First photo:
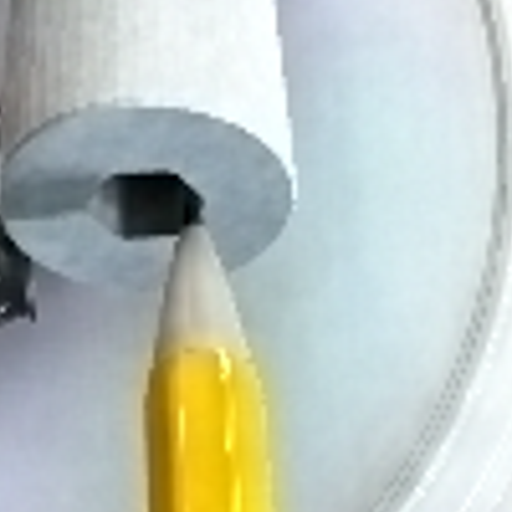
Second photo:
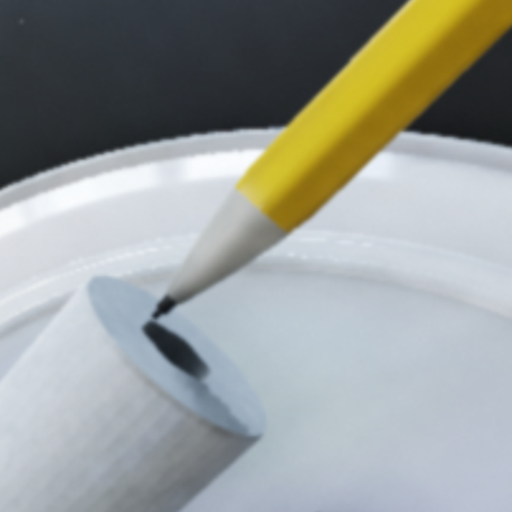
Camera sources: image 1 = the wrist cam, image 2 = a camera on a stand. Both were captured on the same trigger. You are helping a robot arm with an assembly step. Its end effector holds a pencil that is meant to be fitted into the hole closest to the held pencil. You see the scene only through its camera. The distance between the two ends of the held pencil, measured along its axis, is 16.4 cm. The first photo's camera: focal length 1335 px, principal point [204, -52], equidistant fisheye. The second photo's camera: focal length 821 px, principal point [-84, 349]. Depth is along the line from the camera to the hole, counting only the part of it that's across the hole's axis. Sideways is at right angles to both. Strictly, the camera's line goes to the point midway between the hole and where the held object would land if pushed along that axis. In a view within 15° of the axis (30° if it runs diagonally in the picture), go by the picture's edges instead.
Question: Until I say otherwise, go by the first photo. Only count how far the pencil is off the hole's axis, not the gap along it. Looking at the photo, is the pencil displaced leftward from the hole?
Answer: No
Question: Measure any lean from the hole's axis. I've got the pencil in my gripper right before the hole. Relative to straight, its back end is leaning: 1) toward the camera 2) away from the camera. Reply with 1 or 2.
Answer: 2
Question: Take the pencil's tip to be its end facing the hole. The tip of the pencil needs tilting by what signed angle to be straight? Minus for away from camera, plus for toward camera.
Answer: -6°
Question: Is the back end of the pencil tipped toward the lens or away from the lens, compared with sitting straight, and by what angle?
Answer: Away from the lens, 6°
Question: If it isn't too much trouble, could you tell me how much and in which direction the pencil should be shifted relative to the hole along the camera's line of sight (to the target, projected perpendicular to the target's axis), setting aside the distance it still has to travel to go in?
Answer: 1.7 mm away from the camera
